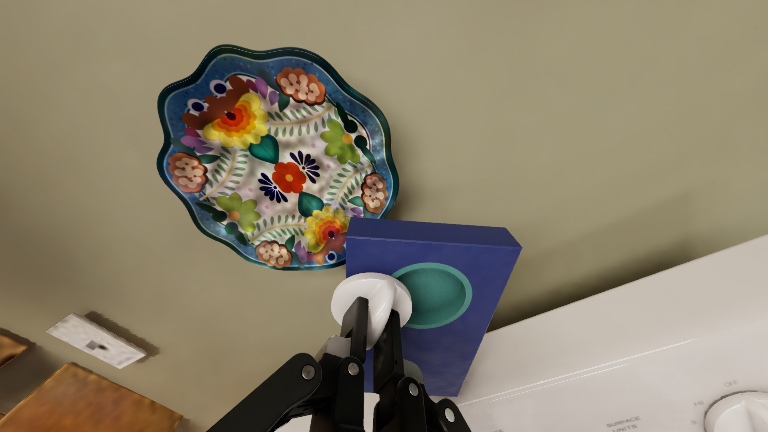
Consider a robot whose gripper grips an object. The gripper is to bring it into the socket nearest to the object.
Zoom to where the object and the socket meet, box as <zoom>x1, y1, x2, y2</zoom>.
<zoom>200, 132, 500, 432</zoom>
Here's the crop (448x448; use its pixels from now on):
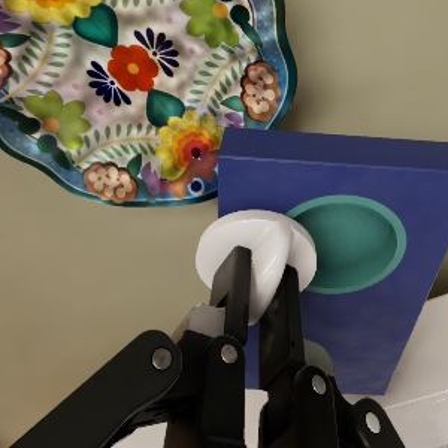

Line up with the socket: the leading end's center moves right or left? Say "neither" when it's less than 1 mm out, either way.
right

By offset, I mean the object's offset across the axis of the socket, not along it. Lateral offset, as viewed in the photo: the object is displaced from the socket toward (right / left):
Left
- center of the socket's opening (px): [336, 249]
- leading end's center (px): [256, 255]
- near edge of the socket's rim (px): [337, 202]
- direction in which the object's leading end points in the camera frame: [0.00, -0.47, 0.89]
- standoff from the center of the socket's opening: 2.0 mm
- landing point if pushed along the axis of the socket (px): [257, 251]
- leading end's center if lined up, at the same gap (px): [337, 252]
